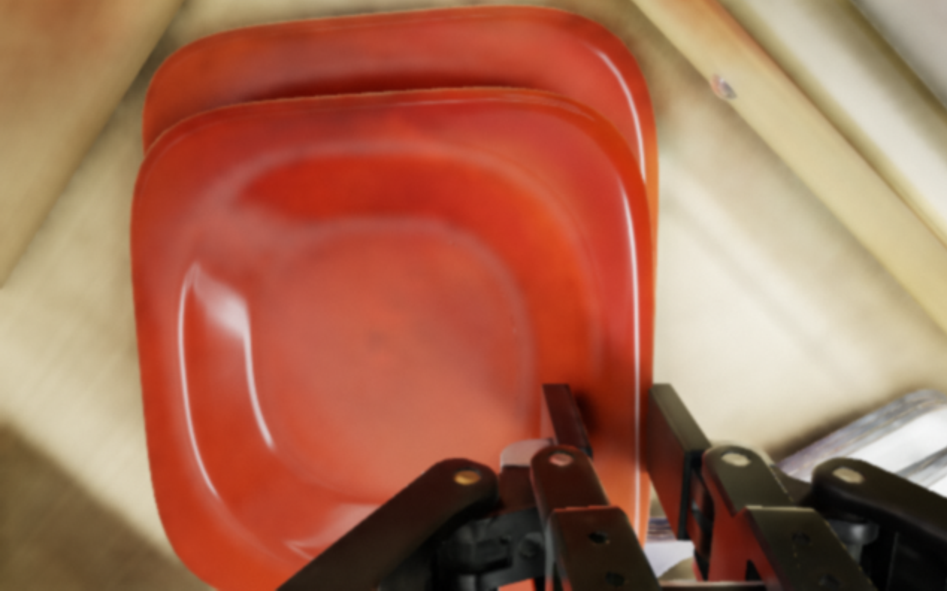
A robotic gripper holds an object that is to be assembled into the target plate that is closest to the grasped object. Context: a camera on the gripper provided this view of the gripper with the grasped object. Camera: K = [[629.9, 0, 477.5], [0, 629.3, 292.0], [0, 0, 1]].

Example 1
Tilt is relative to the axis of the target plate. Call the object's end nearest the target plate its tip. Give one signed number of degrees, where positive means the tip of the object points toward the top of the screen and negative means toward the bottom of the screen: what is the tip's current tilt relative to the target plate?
-12
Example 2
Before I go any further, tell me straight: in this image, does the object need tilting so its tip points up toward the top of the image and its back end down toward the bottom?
Yes
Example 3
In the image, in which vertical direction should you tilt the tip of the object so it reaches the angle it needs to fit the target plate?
Up
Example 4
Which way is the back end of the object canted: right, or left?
It's canted left.
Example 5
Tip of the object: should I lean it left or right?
Left.
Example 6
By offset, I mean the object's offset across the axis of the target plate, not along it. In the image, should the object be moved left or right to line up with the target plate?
Left
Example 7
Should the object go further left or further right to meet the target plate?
left
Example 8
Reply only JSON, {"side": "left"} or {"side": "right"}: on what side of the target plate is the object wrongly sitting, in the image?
{"side": "right"}
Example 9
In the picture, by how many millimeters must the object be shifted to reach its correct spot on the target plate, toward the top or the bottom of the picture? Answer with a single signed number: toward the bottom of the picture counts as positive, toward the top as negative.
-17.6 mm
